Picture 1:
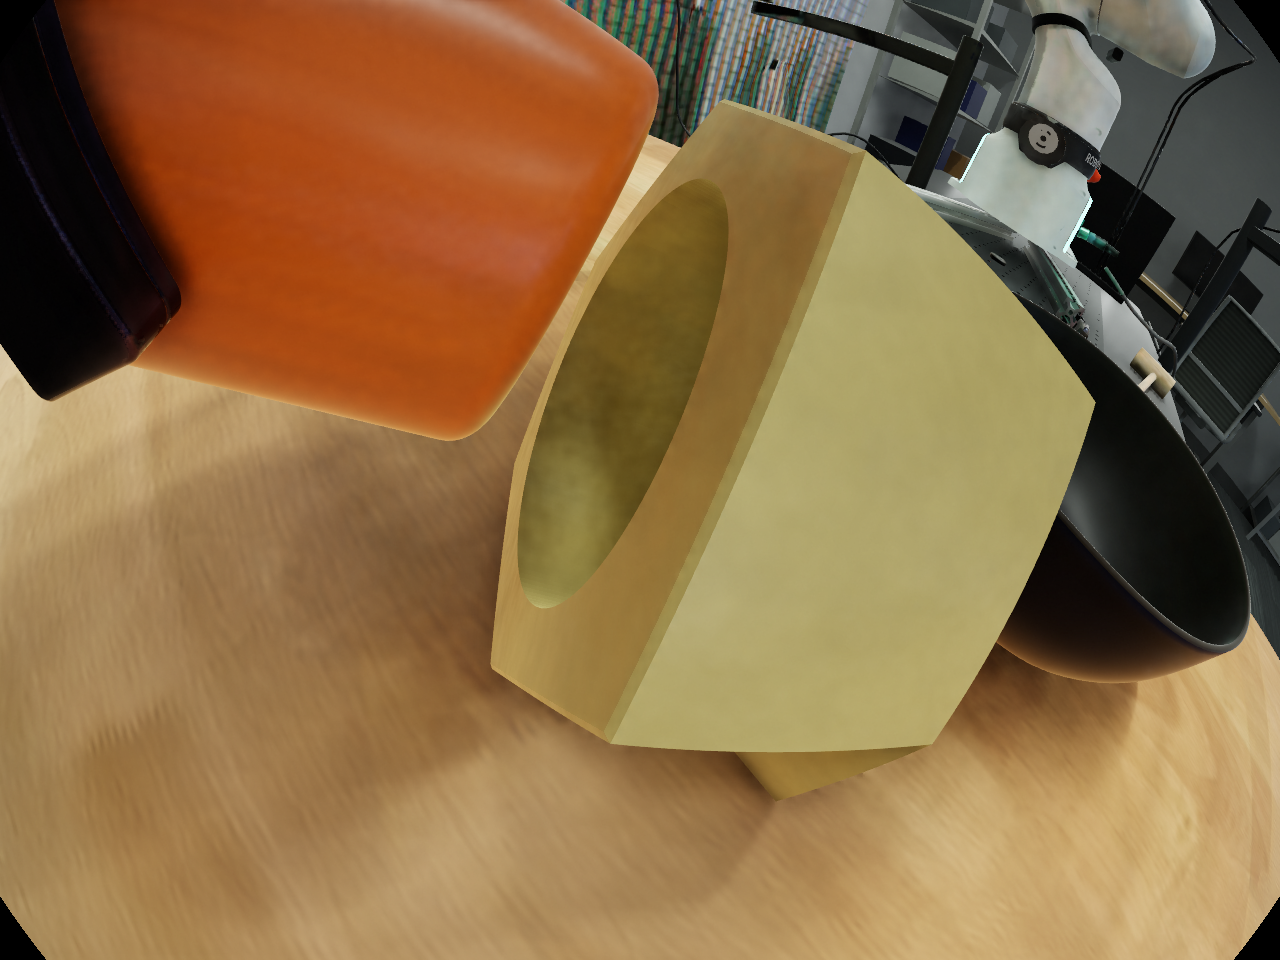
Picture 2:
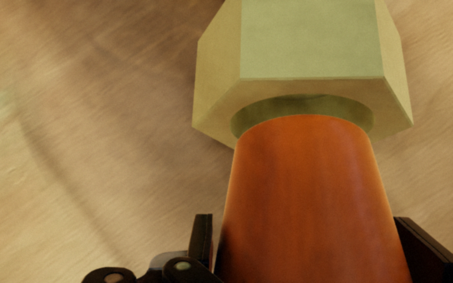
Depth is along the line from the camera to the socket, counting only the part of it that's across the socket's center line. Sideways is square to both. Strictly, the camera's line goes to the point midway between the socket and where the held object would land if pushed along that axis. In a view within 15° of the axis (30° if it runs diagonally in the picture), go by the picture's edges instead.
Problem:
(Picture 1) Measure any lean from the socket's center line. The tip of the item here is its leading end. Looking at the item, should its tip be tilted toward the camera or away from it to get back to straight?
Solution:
toward
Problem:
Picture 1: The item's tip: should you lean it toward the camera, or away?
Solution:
toward
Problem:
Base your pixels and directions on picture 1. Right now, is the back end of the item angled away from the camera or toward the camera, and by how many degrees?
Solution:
Toward the camera, 2.1 degrees
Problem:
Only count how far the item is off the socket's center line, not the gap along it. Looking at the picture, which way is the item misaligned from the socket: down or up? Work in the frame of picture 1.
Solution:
Up
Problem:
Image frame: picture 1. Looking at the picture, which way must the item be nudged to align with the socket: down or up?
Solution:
Down
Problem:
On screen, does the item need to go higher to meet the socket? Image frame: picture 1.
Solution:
No
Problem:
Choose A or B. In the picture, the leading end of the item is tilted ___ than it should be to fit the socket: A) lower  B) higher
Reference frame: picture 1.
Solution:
A
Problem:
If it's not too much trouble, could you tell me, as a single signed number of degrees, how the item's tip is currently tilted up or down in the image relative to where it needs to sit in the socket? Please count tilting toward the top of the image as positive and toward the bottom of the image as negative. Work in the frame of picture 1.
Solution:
-3.3°
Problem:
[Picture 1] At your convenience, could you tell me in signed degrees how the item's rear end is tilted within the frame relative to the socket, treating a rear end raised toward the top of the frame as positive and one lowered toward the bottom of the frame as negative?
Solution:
+3.3°
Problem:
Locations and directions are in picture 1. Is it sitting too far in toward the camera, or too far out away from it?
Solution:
Too far in toward the camera
